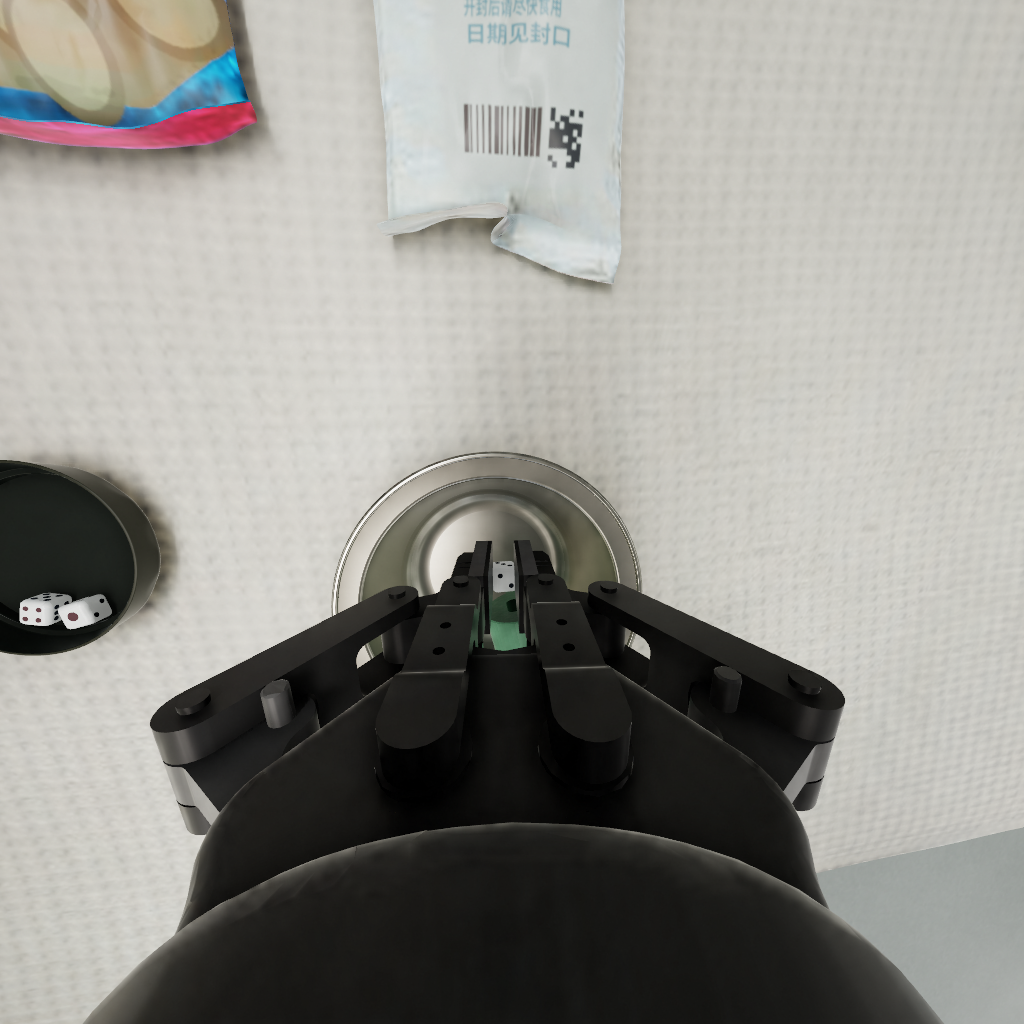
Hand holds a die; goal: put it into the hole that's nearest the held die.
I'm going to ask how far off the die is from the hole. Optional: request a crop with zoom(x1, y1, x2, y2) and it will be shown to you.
zoom(440, 540, 550, 650)
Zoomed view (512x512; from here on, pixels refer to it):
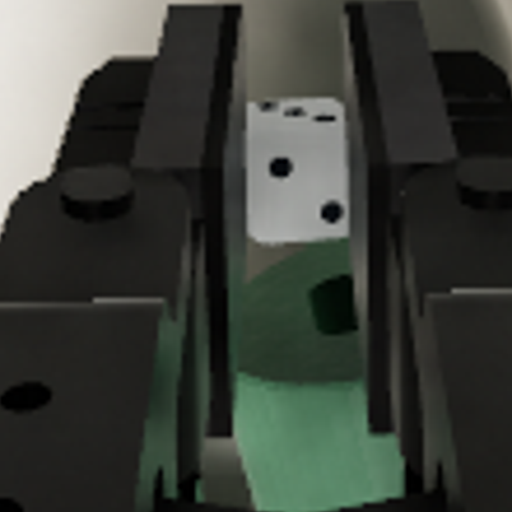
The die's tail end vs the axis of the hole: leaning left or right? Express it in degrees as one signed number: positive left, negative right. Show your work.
Leading end at (298, 225)
10 mm back along its center line: (296, 124)
If it were straight, that would be at (272, 128)
The difference has a component of 23.7 px right
At about 10.62 px/mm, that's 23.7 / 10.62 = 2.2 mm
Its tail end leans asin(2.2 / 10) = 13° that way, so its leading end points left
So: -13
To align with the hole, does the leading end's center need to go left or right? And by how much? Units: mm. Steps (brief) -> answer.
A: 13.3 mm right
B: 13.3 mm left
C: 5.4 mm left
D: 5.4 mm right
Leading end at (298, 225), hole at (375, 294)
Gap along the axis ≈ 7.9 mm
Pushed straight in, it lands at (318, 300)
Its miss has a component of 56.7 px left
Scale that way ≈ 10.45 px/mm
Offset = 56.7 / 10.45 = 5.4 mm
So: D
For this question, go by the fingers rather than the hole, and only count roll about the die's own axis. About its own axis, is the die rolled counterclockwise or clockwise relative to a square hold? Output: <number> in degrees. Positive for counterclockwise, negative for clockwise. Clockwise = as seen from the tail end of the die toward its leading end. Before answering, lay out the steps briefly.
Across its leading end, its midline runs from (241, 230) to (354, 220)
Square in the fingers, that would run from (240, 226) to (355, 223)
So it's rolled about 9° counterclockwise
So: 9
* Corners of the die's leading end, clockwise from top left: (234, 208), (343, 199), (365, 242), (248, 252)
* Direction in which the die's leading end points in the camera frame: [0.02, 0.98, 0.18]
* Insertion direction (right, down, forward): [0.24, 0.95, 0.19]
